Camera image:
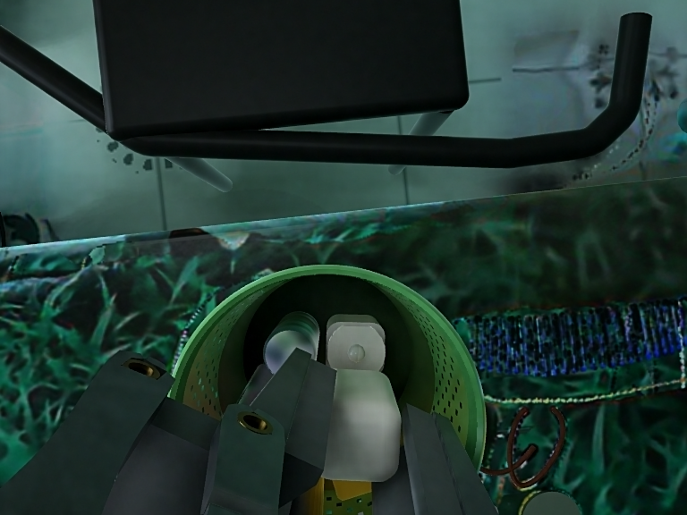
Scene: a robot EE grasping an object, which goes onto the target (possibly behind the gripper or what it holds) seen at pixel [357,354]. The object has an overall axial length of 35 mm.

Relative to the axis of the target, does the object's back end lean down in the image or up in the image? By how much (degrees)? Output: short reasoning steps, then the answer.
Leading end at [353, 403]
30 mm back along its center line: [355, 437]
If it were straight, that would be at [358, 432]
The difference has a component of 4.1 px down in the image
At about 4.07 px/mm, that's 4.1 / 4.07 = 1.0 mm
Its back end leans asin(1.0 / 30) = 2° that way, so its leading end points up in the image
Answer: 2° down
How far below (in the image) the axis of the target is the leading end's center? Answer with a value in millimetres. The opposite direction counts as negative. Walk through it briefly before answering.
Leading end at [353, 403], target at [357, 354]
Gap along the axis ≈ 30.8 mm
Pushed straight on, it lands at [350, 381]
Its miss has a component of 26.4 px down in the image
Scale that way ≈ 2.89 px/mm
Offset = 26.4 / 2.89 = 9.1 mm
Answer: 9.1
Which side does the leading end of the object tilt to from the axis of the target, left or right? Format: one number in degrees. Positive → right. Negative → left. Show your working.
Leading end at [353, 403]
30 mm back along its center line: [355, 437]
If it were straight, that would be at [358, 432]
The difference has a component of 2.6 px left
At about 4.07 px/mm, that's 2.6 / 4.07 = 0.6 mm
Its back end leans asin(0.6 / 30) = 1° that way, so its leading end points right
Answer: 1
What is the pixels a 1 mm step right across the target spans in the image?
2.9
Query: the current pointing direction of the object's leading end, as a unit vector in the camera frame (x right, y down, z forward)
[0.00, -0.04, 1.00]
